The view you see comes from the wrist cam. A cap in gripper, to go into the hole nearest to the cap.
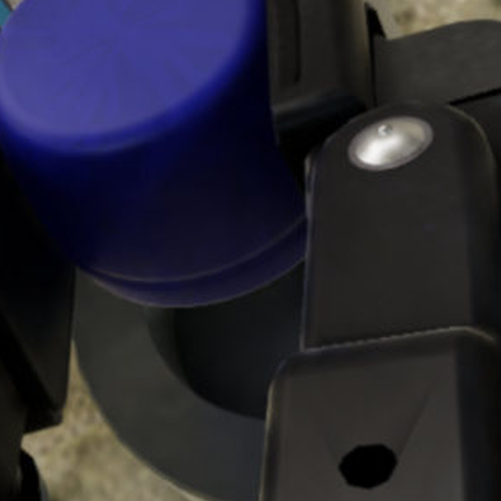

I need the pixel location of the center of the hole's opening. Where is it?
(275, 278)
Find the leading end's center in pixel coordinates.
(206, 182)
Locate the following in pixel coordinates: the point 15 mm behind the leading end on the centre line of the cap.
(155, 81)
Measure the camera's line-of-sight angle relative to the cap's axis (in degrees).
42
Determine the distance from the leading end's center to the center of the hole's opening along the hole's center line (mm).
32.5
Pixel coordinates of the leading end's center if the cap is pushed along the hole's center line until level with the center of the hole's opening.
(281, 291)
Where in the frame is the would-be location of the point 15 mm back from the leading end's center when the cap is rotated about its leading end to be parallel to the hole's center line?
(162, 117)
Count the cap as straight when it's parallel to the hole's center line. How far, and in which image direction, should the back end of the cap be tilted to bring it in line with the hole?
2° to the right
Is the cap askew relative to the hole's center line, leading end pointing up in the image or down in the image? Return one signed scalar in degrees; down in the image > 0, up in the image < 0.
16
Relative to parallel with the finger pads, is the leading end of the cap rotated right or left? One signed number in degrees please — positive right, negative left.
-2
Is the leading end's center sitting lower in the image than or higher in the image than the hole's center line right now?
lower
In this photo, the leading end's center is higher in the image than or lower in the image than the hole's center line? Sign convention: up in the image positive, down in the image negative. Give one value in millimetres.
-1.6
